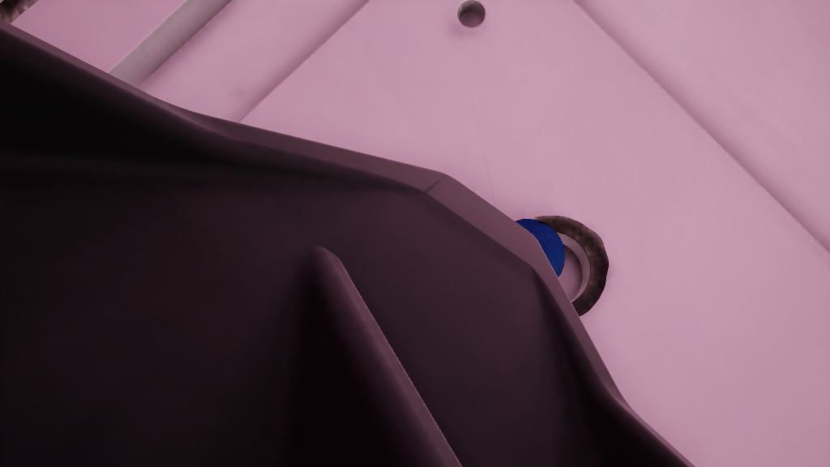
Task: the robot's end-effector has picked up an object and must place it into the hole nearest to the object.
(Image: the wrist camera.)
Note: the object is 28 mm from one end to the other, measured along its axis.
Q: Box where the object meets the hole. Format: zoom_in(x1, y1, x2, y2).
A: zoom_in(450, 150, 640, 340)
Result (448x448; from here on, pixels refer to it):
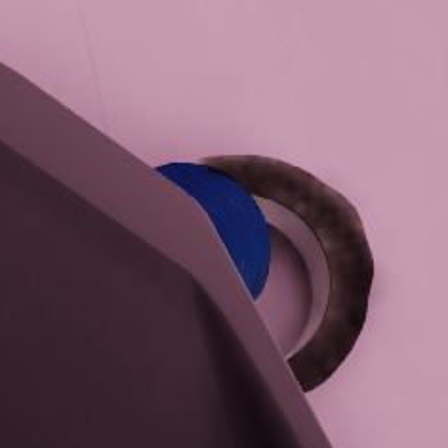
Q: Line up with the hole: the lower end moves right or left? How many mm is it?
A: right, 2.7 mm
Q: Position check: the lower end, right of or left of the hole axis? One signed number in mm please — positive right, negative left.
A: -2.7
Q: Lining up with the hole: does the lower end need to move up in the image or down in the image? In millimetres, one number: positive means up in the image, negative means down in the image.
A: -1.5
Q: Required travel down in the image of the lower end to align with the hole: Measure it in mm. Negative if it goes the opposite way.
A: 1.5
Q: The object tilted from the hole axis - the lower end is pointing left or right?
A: right
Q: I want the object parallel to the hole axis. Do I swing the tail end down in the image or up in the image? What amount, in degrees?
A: Hard to tell from this view: somewhere between 28.0° up and 0.0°. A closer look or another angle would help.
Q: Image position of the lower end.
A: (190, 246)
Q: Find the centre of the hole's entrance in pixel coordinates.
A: (241, 281)
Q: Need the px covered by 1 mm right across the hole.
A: 20.3
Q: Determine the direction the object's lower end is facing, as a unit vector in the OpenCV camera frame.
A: [0.46, -0.12, 0.88]
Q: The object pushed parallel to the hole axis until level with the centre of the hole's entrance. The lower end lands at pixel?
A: (186, 252)
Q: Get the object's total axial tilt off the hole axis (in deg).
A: 26.8°
